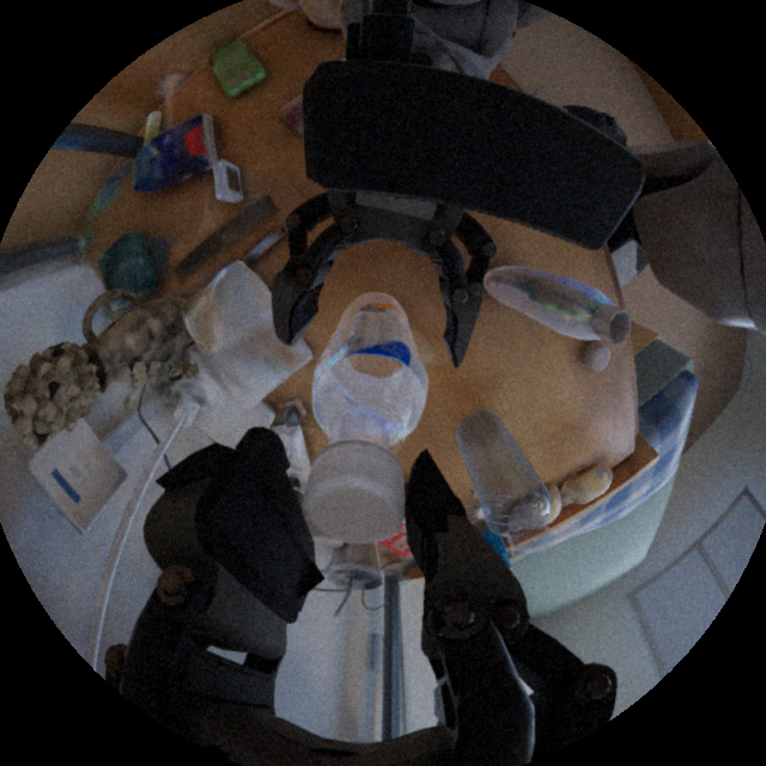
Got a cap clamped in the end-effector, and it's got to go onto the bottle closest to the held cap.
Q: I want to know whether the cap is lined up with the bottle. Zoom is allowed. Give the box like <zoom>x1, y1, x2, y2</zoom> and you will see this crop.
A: <zoom>280, 370, 460, 550</zoom>
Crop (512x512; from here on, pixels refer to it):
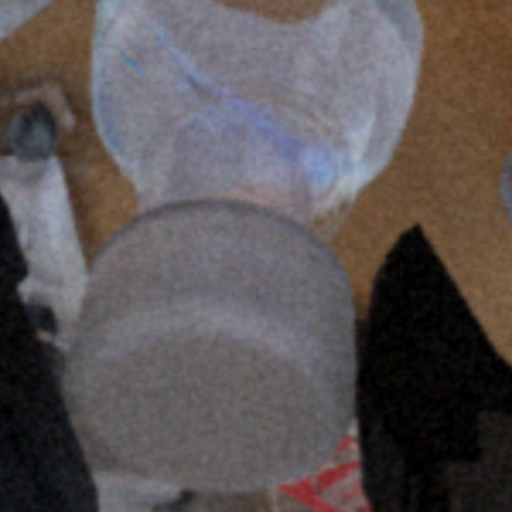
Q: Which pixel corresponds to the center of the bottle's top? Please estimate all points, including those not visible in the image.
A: (223, 251)
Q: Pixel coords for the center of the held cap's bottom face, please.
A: (219, 303)
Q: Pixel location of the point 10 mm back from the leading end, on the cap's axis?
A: (212, 365)
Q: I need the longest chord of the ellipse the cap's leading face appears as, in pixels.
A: 264 px
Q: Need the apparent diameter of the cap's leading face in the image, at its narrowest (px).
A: 193 px
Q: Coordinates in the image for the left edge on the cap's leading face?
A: (89, 286)
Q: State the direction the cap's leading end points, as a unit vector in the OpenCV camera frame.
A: [0.00, -0.38, 0.92]
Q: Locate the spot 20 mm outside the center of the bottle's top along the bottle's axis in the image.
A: (212, 365)
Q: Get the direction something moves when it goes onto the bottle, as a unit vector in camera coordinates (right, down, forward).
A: [0.00, -0.45, 0.90]
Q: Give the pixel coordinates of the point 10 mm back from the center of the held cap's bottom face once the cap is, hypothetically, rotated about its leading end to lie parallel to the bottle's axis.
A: (213, 370)
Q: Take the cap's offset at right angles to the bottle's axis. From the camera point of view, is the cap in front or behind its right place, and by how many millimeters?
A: In front, 6 mm
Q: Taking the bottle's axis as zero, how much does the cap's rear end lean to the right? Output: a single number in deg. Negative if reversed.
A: -1
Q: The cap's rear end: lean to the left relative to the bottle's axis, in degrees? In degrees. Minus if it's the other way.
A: +1
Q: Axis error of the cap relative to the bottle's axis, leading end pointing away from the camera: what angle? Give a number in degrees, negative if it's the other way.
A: +4
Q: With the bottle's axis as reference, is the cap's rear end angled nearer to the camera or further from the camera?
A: Nearer
